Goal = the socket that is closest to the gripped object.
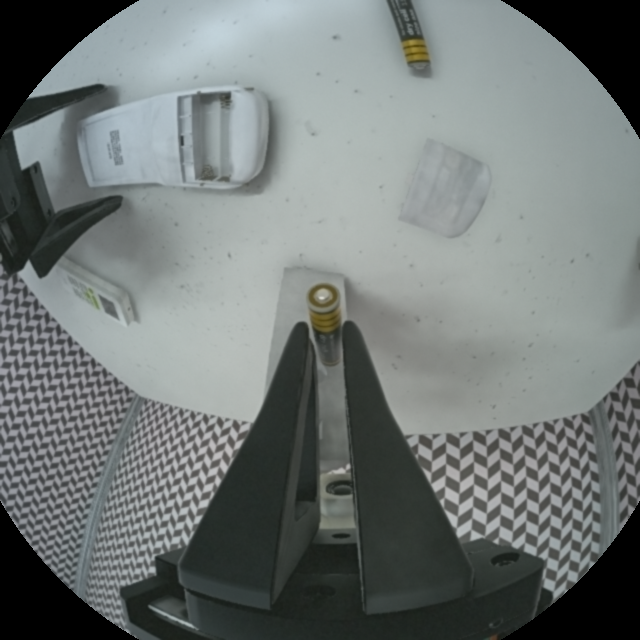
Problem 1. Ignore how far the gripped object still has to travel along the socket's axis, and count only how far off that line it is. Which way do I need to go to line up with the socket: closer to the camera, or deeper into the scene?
Closer to the camera.
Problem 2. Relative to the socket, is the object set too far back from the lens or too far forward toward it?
Too far back from the lens, 4.9 mm.
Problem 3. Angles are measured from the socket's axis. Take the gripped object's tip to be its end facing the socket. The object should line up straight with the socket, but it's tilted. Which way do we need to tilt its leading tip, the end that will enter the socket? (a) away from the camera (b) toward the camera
b
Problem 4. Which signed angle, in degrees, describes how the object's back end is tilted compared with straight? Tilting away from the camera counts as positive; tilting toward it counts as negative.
-11°
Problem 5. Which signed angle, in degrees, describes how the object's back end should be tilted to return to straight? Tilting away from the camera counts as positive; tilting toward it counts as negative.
+11°
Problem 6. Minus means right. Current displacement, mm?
-5.5 mm
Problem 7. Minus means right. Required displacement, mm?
5.5 mm
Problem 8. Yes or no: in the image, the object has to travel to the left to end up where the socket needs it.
Yes
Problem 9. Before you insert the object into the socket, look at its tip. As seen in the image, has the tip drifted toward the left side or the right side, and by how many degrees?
The right side, 11 degrees
